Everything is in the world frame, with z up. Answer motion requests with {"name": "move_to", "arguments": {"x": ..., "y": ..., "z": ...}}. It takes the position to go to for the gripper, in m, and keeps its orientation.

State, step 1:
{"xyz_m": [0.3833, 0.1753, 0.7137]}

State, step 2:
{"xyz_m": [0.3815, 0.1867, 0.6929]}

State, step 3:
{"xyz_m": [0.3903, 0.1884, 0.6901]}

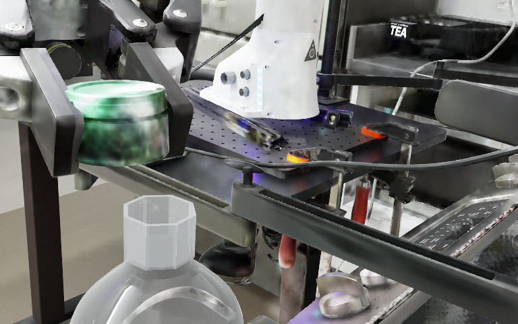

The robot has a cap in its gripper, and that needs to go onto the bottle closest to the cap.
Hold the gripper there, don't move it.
{"name": "move_to", "arguments": {"x": 0.3903, "y": 0.1884, "z": 0.6901}}

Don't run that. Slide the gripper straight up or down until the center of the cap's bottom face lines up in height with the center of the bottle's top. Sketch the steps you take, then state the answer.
Now at [0.3903, 0.1884, 0.6901]
Move by [0.0000, 0.0000, -0.0227]
x: 0.3903 + 0.0000 = 0.3903
y: 0.1884 + 0.0000 = 0.1884
z: 0.6901 - 0.0227 = 0.6674
Answer: {"name": "move_to", "arguments": {"x": 0.3903, "y": 0.1884, "z": 0.6674}}
